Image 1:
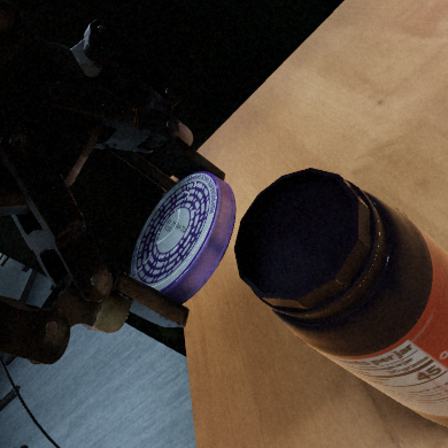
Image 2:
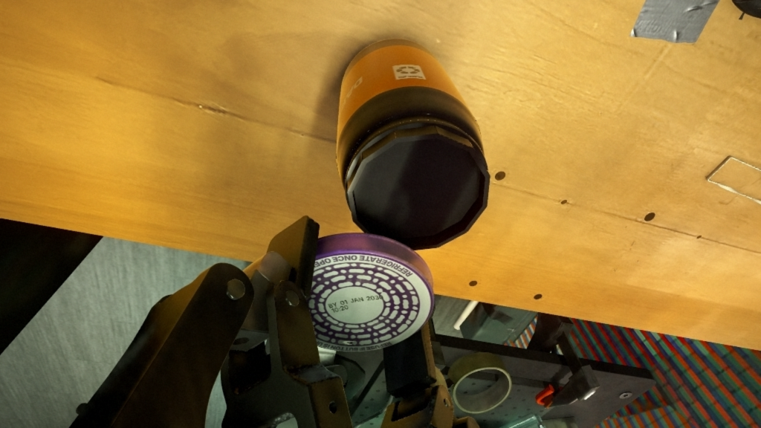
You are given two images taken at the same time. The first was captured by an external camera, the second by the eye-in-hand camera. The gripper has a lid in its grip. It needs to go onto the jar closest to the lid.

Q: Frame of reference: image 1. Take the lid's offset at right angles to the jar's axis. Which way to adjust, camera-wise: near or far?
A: Near.
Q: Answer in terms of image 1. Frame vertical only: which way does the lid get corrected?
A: Toward the top
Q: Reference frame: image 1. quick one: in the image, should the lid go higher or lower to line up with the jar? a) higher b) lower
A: a
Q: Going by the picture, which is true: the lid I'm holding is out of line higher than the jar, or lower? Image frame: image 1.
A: lower
